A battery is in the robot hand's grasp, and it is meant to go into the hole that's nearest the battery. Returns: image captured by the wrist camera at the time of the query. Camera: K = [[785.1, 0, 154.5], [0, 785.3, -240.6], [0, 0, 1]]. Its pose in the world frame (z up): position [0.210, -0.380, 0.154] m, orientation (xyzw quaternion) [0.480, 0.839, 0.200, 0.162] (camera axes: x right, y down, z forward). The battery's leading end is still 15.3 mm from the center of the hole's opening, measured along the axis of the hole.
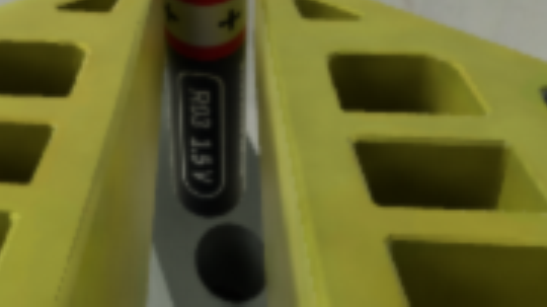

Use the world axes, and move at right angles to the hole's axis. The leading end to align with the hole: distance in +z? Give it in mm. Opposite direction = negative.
+2
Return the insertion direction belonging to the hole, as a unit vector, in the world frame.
[0.89, 0.45, 0.00]
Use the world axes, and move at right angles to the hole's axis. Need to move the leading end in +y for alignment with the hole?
Yes
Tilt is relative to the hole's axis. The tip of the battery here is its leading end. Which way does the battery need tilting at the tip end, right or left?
Left
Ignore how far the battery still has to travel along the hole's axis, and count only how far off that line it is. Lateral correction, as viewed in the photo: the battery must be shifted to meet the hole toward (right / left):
Right
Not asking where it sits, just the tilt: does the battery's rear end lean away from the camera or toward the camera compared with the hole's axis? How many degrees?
1° toward
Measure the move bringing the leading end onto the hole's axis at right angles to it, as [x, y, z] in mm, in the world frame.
[-2.1, 4.3, 1.8]
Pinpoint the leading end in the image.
[208, 185]
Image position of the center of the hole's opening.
[232, 261]
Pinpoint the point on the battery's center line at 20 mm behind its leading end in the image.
[206, 91]
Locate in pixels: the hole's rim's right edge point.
[270, 271]
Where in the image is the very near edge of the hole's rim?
[227, 301]
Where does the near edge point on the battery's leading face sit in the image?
[202, 220]
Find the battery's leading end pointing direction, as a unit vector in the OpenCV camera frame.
[0.05, 0.87, 0.50]
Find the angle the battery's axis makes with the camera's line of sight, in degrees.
32
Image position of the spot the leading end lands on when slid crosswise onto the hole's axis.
[242, 200]
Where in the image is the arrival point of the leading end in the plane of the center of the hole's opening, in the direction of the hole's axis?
[201, 245]
